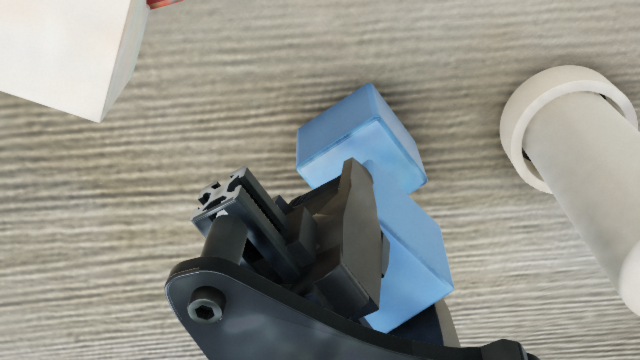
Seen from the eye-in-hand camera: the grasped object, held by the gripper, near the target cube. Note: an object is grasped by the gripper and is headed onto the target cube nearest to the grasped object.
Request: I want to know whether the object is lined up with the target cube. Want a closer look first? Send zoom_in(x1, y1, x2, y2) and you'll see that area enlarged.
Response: zoom_in(210, 50, 520, 360)
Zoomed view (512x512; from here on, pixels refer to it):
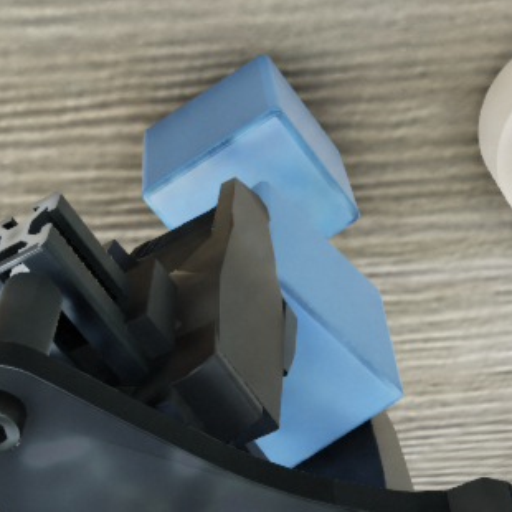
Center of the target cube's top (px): (252, 207)
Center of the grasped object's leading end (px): (254, 286)
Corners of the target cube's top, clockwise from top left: (138, 196), (277, 103), (364, 219), (229, 303)
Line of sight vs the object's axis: 34°
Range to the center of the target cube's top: 20.6 cm
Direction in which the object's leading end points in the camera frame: [0.02, -0.51, 0.86]

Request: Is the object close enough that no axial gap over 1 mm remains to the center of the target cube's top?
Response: No
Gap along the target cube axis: 26.9 mm
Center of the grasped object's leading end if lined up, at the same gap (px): (264, 285)

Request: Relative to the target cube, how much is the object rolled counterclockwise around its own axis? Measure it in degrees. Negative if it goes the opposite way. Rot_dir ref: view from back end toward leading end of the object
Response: 6

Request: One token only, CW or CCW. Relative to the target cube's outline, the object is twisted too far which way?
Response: CCW

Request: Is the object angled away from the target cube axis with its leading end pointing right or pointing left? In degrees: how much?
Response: Right, 3°

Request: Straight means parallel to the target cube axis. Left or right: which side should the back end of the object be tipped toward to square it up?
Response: Right

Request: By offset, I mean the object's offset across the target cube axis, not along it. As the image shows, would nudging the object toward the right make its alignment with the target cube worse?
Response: No

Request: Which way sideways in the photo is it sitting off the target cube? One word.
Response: left
